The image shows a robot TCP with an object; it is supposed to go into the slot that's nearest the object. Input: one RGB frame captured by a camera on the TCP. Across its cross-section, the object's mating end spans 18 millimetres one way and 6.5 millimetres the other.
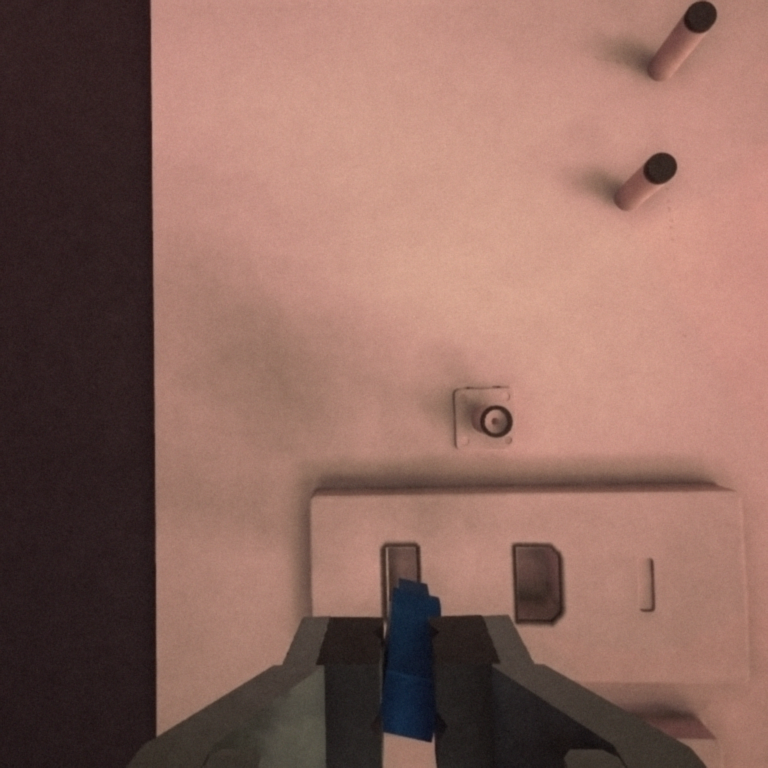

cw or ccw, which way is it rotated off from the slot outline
cw
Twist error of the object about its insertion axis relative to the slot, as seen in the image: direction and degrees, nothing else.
clockwise 11°
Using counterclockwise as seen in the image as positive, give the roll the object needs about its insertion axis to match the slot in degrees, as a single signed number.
11
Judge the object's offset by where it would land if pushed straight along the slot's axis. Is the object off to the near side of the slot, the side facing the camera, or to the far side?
near
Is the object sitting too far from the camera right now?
No
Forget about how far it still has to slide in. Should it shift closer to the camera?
No
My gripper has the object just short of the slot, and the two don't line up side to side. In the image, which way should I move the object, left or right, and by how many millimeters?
Left, 1.3 mm
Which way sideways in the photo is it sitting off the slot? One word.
right
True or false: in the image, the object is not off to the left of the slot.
True
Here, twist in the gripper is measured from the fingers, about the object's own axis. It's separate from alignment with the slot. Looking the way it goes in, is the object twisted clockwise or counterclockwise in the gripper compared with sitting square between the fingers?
It's twisted clockwise in the gripper.
